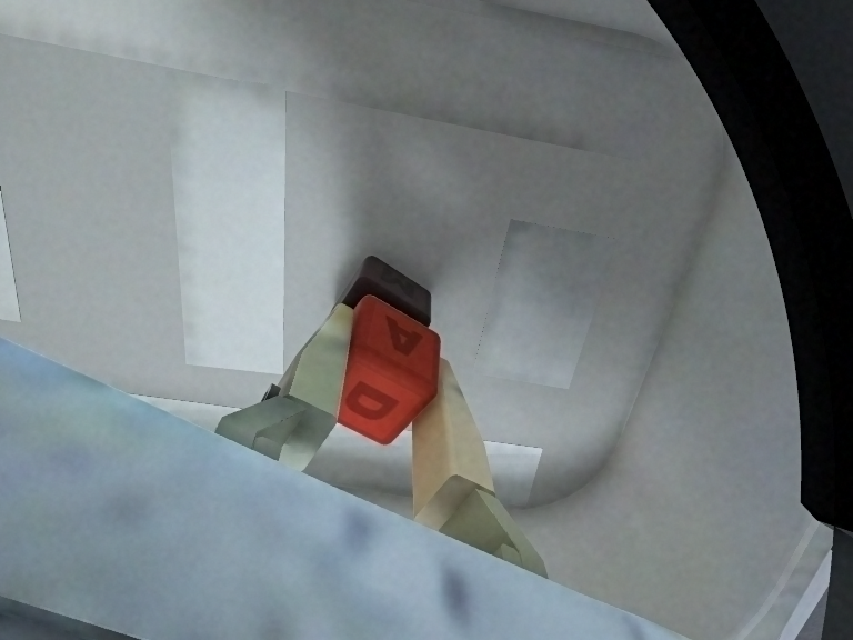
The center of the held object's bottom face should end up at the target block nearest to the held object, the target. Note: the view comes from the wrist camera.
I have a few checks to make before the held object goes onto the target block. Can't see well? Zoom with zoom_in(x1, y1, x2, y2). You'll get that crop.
zoom_in(260, 210, 520, 470)
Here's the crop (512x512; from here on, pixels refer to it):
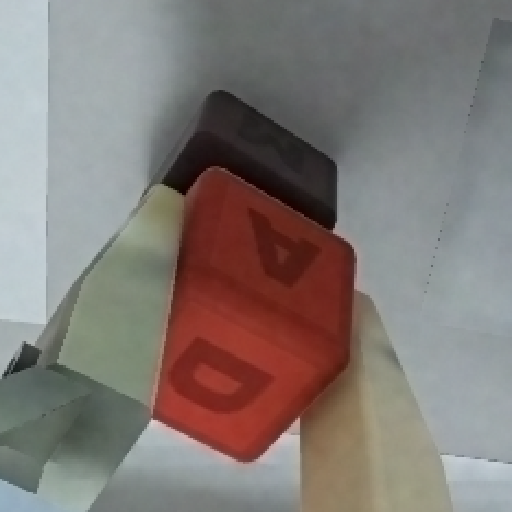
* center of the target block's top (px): (225, 241)
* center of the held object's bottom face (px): (242, 257)
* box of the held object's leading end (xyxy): [128, 157, 359, 345]
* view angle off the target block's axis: 26°
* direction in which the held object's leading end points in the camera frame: [0.05, -0.58, 0.82]
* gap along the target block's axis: 6.3 mm
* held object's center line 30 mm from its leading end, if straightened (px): (226, 334)
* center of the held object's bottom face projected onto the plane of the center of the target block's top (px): (244, 244)

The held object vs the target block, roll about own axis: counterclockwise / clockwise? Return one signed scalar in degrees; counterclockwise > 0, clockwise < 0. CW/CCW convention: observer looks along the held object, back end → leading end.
-1

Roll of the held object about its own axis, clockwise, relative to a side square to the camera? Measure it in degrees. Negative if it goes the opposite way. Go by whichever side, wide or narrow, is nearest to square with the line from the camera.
23

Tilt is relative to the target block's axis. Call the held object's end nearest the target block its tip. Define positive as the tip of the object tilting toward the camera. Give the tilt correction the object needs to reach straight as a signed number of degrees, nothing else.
-12

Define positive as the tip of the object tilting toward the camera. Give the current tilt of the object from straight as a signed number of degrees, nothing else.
12

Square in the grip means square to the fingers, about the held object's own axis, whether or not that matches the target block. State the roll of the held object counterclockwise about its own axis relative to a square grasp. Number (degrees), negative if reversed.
-1
